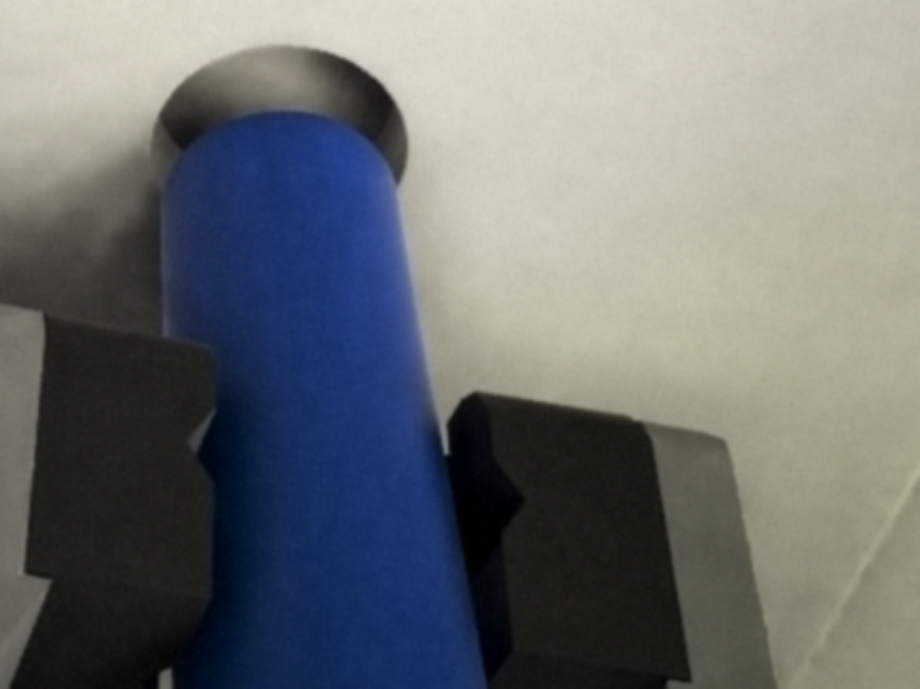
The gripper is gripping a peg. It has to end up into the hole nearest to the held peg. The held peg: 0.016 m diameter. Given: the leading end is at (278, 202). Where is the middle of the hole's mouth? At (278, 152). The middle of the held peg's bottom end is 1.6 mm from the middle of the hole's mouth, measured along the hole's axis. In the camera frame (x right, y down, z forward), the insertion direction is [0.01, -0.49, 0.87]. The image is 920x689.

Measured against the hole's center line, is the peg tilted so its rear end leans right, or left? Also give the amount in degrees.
1.6 deg right
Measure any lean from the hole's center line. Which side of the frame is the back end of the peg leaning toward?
Right
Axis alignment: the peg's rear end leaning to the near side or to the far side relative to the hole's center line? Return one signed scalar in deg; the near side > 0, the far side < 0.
+0.3
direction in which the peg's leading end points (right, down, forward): [-0.02, -0.49, 0.87]
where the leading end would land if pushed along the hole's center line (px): (277, 187)
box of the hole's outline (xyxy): [152, 48, 404, 250]
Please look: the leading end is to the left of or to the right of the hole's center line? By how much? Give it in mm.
0 mm
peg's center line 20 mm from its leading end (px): (300, 413)
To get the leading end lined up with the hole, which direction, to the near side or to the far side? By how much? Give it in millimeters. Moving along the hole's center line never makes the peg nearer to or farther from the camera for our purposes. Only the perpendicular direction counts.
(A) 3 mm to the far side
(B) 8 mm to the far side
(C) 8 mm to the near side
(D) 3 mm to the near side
D
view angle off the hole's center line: 37.4 deg
